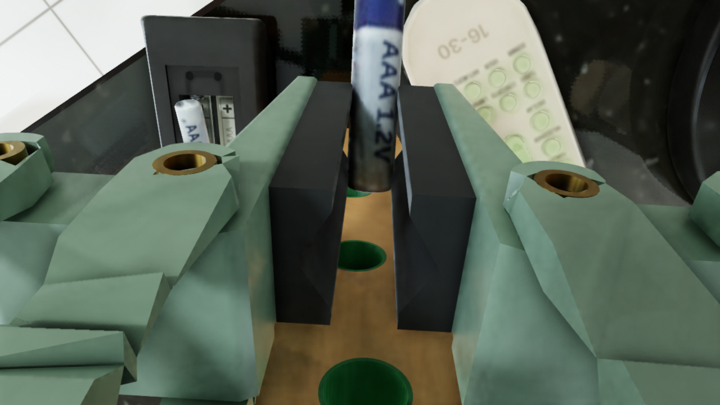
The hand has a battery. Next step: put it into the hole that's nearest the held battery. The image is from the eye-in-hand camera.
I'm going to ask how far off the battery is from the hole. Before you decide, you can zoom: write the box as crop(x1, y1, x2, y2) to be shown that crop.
crop(240, 50, 560, 370)
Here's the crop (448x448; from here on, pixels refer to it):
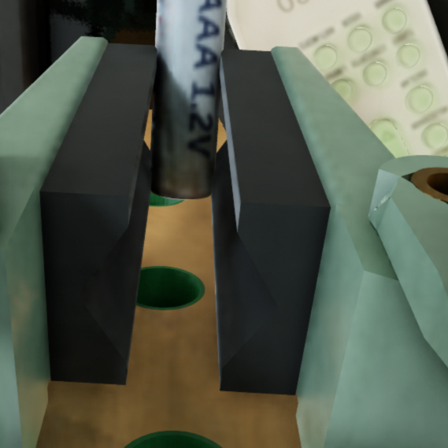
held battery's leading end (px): [180, 194]
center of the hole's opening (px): [161, 286]
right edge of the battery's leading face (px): [213, 196]
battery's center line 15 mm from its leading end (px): [186, 98]
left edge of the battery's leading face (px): [148, 193]
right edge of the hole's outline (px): [200, 288]
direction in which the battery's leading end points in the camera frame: [-0.05, 0.97, 0.22]
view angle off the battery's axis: 79°
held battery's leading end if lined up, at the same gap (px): [165, 195]
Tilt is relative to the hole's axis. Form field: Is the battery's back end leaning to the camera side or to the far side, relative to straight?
The back end leans 11° to the far side.
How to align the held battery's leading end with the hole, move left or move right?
left
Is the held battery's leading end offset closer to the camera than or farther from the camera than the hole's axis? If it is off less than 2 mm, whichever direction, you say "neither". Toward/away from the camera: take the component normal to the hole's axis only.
neither
